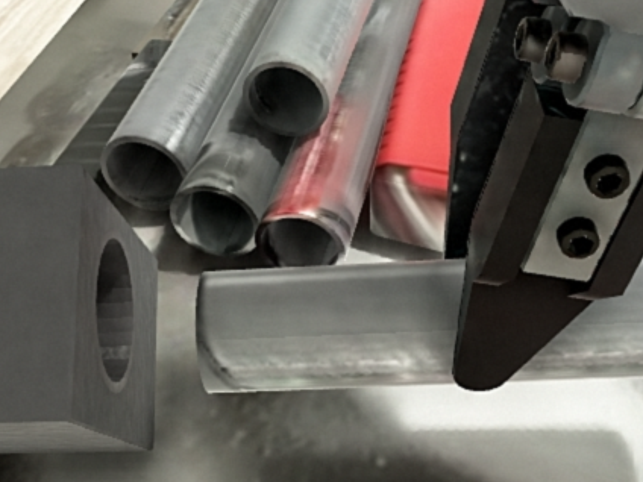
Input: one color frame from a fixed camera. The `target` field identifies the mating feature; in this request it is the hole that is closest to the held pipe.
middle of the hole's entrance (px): [116, 310]
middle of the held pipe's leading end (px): [207, 331]
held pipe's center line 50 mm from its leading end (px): [489, 319]
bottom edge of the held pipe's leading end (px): [209, 392]
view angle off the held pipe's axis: 79°
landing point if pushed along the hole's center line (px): [122, 334]
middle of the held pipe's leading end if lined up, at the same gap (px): [202, 307]
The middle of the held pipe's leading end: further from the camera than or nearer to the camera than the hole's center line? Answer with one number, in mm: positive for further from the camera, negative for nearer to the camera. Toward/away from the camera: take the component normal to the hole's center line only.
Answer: +4.4
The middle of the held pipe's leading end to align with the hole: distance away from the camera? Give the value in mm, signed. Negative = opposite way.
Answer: -4.4
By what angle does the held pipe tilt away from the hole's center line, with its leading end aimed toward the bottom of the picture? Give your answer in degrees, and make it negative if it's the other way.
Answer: +1
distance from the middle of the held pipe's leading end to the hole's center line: 6.3 mm
